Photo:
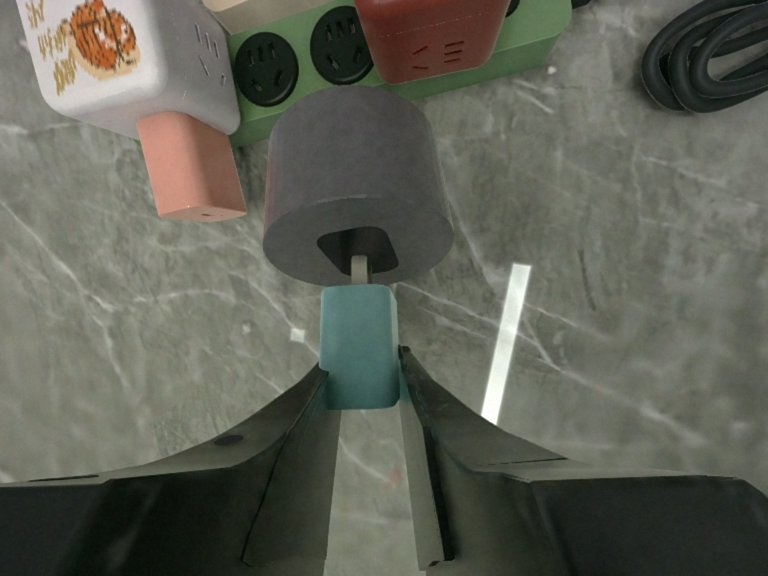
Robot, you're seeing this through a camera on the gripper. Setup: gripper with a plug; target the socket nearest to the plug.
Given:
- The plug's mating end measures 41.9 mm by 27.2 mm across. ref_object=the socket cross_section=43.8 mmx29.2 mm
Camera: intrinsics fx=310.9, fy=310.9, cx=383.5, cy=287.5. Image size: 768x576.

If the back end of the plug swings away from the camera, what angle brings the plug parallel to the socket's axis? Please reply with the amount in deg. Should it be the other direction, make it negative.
-8

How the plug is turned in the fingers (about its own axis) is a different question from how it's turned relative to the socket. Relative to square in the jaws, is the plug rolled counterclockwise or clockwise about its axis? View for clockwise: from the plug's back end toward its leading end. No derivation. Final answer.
counterclockwise

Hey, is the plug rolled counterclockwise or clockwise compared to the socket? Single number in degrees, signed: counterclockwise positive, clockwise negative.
-5

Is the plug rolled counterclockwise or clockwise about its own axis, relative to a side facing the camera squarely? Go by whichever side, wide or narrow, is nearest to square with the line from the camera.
counterclockwise

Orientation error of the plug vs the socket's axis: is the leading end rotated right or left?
right

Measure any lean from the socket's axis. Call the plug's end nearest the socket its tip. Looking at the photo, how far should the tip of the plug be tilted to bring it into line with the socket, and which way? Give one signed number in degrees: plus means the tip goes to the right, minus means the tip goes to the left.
-3°
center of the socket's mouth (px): [361, 255]
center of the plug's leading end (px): [362, 260]
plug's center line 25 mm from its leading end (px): [362, 317]
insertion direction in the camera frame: [-0.08, -0.93, 0.36]
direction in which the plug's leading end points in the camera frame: [-0.02, -0.97, 0.23]
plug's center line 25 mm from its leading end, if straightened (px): [365, 315]
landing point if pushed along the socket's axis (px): [361, 254]
